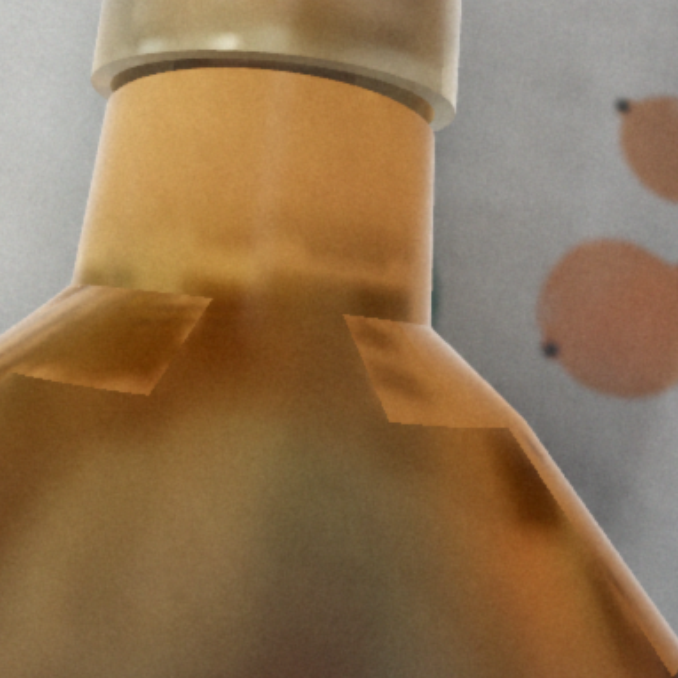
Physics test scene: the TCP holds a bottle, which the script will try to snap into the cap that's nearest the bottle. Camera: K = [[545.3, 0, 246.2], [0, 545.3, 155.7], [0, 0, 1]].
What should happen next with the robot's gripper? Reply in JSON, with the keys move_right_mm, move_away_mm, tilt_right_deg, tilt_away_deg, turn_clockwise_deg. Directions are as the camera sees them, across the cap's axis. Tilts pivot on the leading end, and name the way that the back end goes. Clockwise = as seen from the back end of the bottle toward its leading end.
{"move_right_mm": 0.0, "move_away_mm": 1.9, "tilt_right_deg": 1, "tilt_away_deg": 8, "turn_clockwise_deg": 0}

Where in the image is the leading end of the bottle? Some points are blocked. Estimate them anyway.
[267, 138]

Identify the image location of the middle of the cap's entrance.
[269, 110]

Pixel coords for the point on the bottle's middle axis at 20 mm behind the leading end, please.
[246, 326]

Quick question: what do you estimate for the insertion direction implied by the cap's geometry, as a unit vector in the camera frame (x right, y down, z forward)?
[0.10, -0.98, 0.14]

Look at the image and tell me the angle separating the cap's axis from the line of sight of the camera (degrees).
77°

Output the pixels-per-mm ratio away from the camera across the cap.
2.0

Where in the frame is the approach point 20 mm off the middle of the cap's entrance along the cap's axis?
[251, 287]

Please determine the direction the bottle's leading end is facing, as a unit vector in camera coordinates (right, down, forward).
[0.11, -0.95, 0.28]

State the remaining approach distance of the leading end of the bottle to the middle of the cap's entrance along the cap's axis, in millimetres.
3.6 mm

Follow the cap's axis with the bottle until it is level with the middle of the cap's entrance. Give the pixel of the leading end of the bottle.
[270, 106]

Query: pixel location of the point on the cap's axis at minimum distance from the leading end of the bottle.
[266, 141]
